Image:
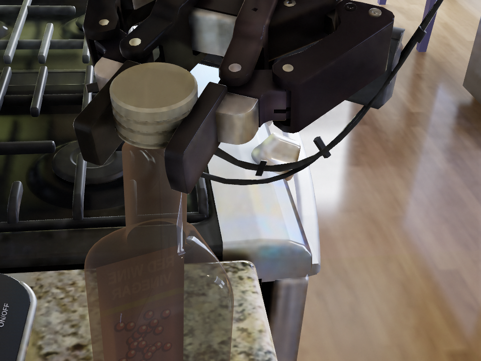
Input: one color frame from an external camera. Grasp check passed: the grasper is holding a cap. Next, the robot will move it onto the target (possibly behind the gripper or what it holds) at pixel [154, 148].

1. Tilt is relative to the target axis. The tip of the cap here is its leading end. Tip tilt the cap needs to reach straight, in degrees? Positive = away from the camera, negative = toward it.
-8°
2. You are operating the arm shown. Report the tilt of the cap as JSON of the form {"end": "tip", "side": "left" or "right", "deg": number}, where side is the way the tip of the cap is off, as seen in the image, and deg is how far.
{"end": "tip", "side": "right", "deg": 3}
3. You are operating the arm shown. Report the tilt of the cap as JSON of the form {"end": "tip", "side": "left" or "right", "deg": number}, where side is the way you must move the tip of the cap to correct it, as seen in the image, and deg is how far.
{"end": "tip", "side": "left", "deg": 3}
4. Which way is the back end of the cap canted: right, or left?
It's canted left.
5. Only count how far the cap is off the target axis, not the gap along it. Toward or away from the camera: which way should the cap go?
Away from the camera
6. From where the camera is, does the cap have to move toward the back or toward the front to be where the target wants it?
back
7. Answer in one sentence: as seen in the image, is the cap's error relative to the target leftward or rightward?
Its error is rightward.
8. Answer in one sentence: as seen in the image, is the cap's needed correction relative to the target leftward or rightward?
Its needed correction is leftward.
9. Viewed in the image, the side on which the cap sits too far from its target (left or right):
Right
